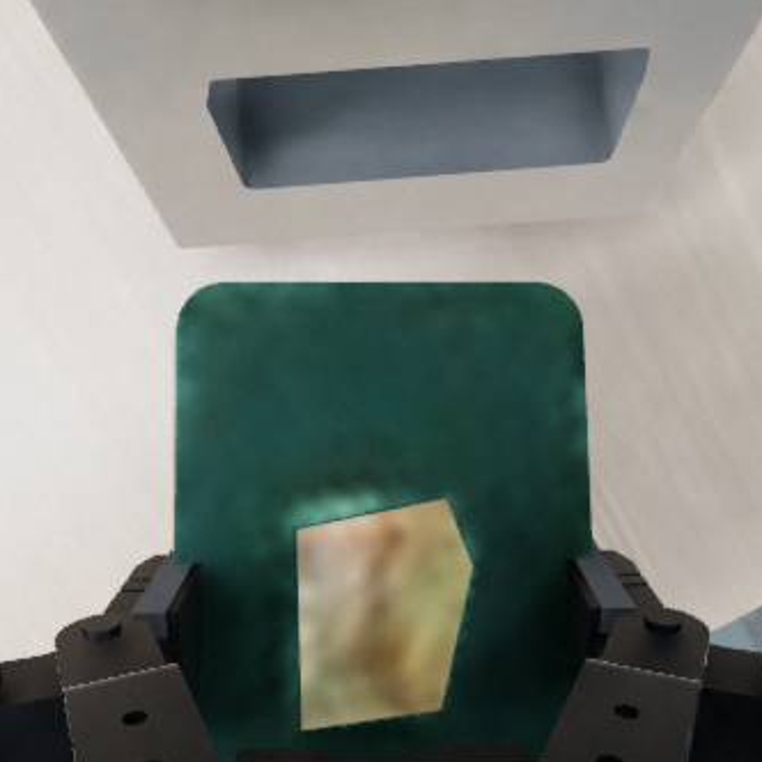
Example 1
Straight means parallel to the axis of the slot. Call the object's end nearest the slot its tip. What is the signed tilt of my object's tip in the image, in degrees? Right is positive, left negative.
4°

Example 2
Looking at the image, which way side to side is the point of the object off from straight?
Right

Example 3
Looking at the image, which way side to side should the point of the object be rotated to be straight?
Left

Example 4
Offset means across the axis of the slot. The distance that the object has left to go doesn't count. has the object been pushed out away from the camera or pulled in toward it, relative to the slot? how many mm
pushed out away from the camera, 5.2 mm

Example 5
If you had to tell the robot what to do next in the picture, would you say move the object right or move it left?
I'd say move it right.

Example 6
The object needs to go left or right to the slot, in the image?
Right

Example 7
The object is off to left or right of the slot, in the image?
Left
